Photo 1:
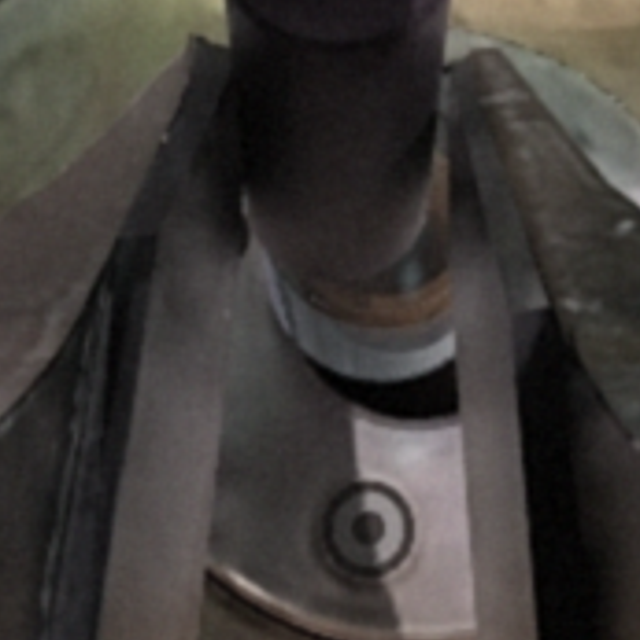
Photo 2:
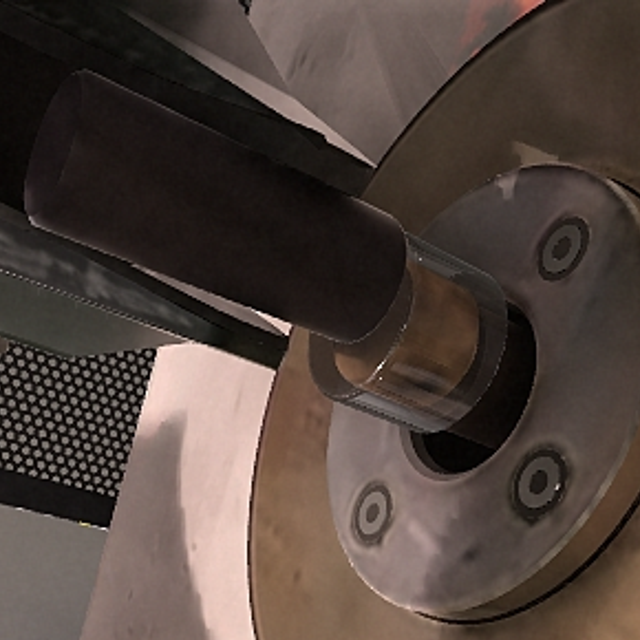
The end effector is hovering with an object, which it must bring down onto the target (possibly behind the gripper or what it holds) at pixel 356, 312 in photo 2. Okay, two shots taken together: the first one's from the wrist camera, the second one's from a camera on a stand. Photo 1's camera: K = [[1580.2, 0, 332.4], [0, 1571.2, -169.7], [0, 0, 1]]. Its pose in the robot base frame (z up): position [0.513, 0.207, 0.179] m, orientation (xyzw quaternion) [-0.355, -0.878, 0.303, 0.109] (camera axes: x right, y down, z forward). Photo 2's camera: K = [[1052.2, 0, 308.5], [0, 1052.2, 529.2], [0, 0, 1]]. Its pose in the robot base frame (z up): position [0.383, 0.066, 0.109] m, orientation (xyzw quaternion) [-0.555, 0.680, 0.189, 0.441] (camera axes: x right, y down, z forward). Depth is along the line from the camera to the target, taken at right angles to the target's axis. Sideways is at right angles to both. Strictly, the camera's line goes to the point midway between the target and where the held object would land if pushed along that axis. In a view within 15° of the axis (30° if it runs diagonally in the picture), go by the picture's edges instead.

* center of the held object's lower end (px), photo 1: (337, 198)
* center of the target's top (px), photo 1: (381, 201)
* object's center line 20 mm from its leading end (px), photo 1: (337, 102)
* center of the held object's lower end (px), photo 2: (367, 280)
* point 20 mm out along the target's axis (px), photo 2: (231, 257)
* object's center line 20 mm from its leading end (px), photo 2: (240, 226)
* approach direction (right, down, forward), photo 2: [0.81, 0.23, 0.54]
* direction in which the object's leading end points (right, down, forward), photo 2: [0.82, 0.21, 0.53]
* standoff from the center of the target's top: 0.6 mm
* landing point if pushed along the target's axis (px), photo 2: (370, 282)
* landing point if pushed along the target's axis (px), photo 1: (337, 200)
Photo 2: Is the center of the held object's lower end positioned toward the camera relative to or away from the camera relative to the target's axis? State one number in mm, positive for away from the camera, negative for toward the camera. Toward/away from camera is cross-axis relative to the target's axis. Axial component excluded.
-0.2
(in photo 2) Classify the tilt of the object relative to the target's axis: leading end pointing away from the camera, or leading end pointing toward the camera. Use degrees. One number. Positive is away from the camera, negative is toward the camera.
0
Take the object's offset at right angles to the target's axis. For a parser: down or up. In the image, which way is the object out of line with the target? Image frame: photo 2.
up
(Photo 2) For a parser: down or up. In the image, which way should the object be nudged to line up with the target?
down
